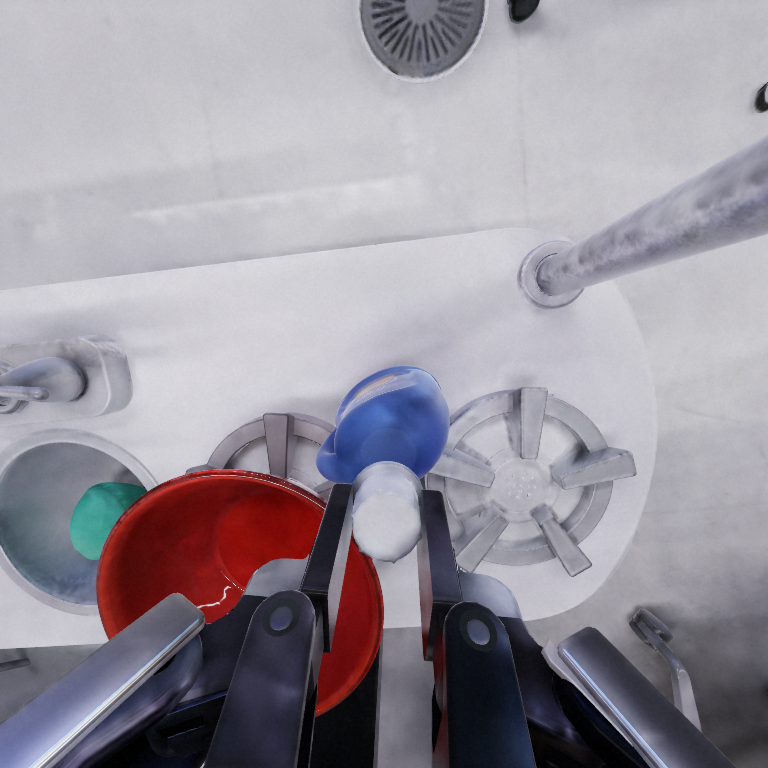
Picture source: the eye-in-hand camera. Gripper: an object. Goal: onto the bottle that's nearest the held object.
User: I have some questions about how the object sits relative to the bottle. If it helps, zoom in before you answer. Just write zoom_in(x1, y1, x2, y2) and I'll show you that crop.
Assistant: zoom_in(260, 340, 500, 580)
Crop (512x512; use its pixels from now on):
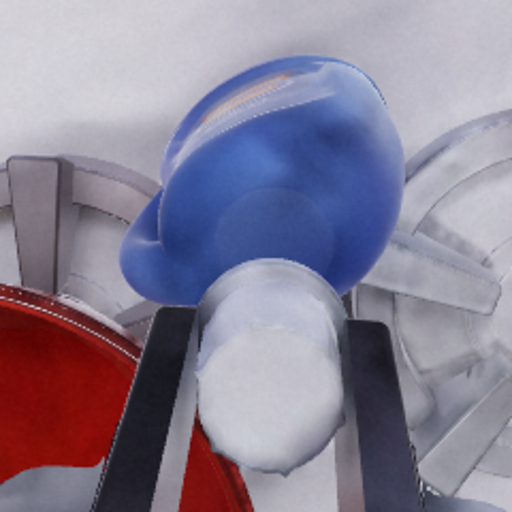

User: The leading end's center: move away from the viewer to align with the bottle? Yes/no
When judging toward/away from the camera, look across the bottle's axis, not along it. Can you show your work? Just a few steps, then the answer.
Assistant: Leading end at (270, 336), bottle at (271, 245)
Gap along the axis ≈ 17.8 mm
Pushed straight on, it lands at (273, 289)
Its miss has a component of 43.2 px away from the viewer
Scale that way ≈ 4.98 px/mm
Offset = 43.2 / 4.98 = 8.7 mm
Answer: No

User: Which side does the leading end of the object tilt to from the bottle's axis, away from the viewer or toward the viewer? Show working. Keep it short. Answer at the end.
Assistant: If it were straight, the object would be seen about 29° from end-on
It's seen about 19° from end-on
Its rear end leans 29 - 19 = 10° toward the viewer, so its leading end points away from the viewer
Answer: Away

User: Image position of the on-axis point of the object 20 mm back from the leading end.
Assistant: (270, 387)

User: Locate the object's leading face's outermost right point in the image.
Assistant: (350, 342)

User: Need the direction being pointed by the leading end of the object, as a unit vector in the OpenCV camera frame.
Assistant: [0.01, 0.03, 1.00]

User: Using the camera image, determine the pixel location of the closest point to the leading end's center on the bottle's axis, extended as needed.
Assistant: (268, 286)
